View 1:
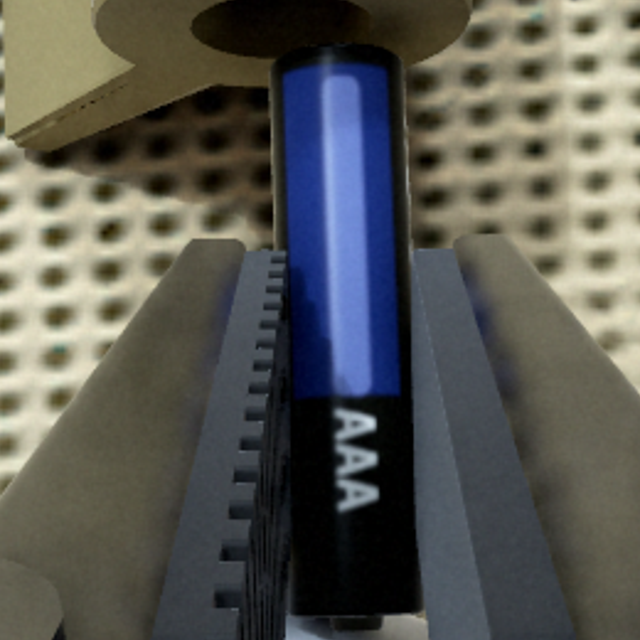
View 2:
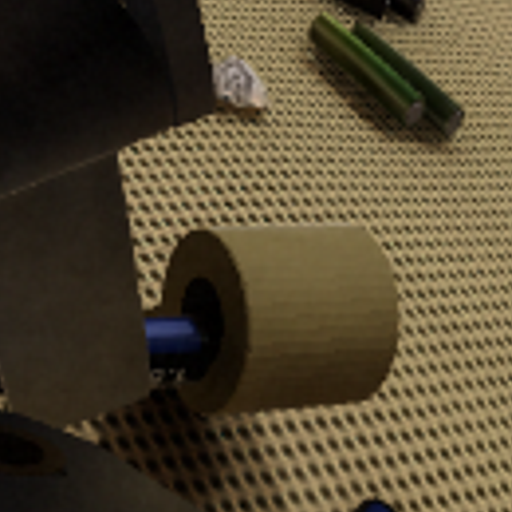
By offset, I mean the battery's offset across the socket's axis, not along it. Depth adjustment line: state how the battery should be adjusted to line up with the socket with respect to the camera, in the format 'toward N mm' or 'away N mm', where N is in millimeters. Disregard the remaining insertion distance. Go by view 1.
toward 1.9 mm

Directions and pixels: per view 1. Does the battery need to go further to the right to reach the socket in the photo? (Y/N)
N

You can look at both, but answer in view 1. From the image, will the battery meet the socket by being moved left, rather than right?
Yes
